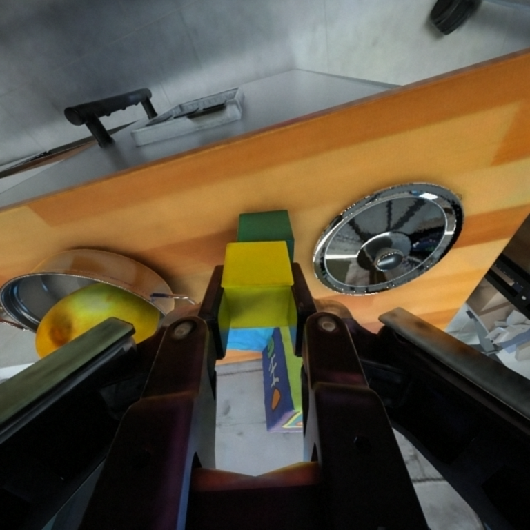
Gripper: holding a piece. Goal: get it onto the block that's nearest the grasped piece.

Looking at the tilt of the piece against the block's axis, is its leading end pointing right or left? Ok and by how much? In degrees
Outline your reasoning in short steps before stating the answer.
Leading end at (257, 264)
20 mm back along its center line: (258, 293)
If it were straight, that would be at (258, 294)
The difference has a component of 0.3 px left
At about 2.15 px/mm, that's 0.3 / 2.15 = 0.1 mm
Its rear end leans asin(0.1 / 20) = 0° that way
=> 0°
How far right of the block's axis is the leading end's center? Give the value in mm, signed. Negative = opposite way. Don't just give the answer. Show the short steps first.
Leading end at (257, 264), block at (266, 263)
Gap along the axis ≈ 1.5 mm
Pushed straight on, it lands at (257, 262)
Its miss has a component of 9.2 px left
Scale that way ≈ 1.85 px/mm
Offset = 9.2 / 1.85 = 5.0 mm
=> -5.0
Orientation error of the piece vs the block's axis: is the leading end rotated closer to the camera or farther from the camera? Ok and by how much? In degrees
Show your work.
Leading end at (257, 264)
20 mm back along its center line: (258, 293)
If it were straight, that would be at (258, 294)
The difference has a component of 0.5 px closer to the camera
At about 1.34 px/mm, that's 0.5 / 1.34 = 0.4 mm
Its rear end leans asin(0.4 / 20) = 1° that way, so its leading end points farther from the camera
=> Farther, 1°
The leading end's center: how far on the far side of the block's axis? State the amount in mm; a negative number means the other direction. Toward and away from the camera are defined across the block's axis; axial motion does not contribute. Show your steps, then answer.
Leading end at (257, 264), block at (266, 263)
Gap along the axis ≈ 1.5 mm
Pushed straight on, it lands at (257, 262)
Its miss has a component of 1.2 px closer to the camera
Scale that way ≈ 1.34 px/mm
Offset = 1.2 / 1.34 = 0.9 mm
=> -0.9
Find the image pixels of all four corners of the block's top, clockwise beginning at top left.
(235, 243), (295, 239), (292, 279), (243, 283)
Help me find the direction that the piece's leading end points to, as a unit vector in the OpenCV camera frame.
[-0.04, -0.68, 0.73]
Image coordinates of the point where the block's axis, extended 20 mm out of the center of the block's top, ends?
(269, 292)
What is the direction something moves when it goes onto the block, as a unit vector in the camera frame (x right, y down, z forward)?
[-0.05, -0.70, 0.72]
